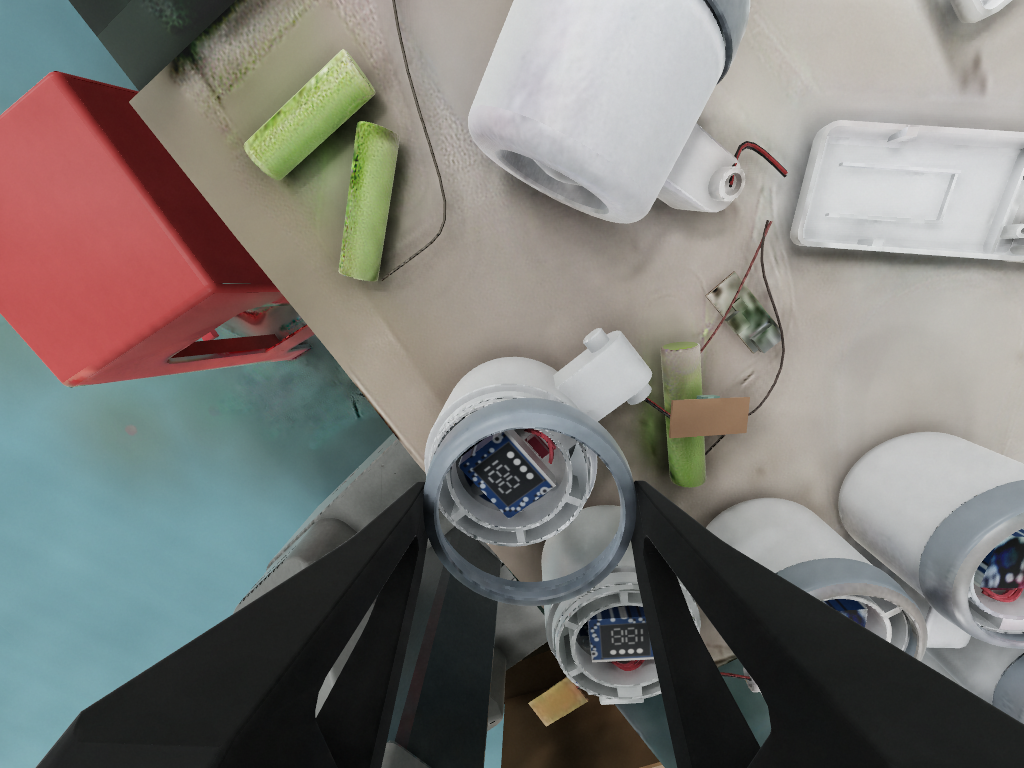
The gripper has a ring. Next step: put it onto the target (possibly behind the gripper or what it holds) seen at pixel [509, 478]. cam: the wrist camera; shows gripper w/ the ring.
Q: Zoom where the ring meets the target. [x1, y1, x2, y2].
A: [380, 280, 780, 680]
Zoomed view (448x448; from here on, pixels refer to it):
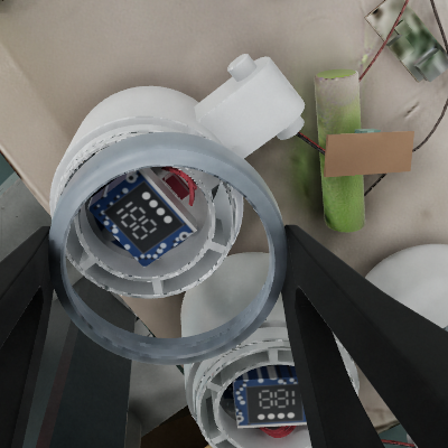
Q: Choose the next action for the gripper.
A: Swing the ring's tail end 4.2° away from the viewer, pivoting on its leading end. Move the ring 6.1 mm to the left. Then push it straight on.
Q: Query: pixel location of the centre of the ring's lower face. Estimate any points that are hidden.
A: (166, 242)
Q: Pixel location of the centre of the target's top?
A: (144, 222)
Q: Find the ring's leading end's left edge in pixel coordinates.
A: (52, 237)
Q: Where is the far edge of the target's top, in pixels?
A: (142, 300)
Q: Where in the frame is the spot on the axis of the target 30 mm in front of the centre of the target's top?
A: (138, 292)
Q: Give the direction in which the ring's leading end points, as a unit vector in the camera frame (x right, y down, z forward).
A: [0.03, -0.21, 0.98]
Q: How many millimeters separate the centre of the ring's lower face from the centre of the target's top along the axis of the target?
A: 9.6 mm
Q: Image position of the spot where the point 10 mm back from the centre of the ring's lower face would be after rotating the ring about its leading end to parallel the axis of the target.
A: (166, 265)
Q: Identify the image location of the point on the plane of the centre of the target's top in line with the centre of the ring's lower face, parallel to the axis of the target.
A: (166, 224)
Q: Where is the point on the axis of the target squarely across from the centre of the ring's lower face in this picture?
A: (142, 241)
